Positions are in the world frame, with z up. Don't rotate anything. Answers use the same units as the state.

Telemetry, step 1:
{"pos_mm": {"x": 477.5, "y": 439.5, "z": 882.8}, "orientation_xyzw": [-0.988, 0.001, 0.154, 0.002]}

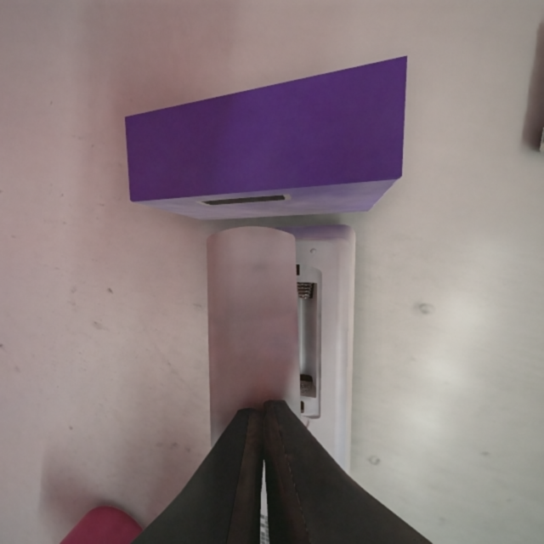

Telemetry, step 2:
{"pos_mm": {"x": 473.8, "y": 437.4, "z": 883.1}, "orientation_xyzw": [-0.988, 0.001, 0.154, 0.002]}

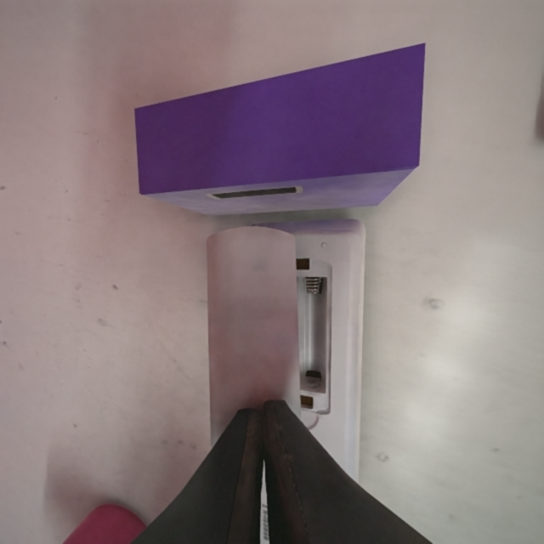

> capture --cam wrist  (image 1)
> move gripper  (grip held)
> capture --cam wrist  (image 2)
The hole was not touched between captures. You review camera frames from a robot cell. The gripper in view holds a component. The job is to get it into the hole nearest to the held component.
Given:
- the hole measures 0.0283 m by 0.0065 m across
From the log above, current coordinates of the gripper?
{"x": 473.8, "y": 437.4, "z": 883.1}

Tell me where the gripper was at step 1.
{"x": 477.5, "y": 439.5, "z": 882.8}
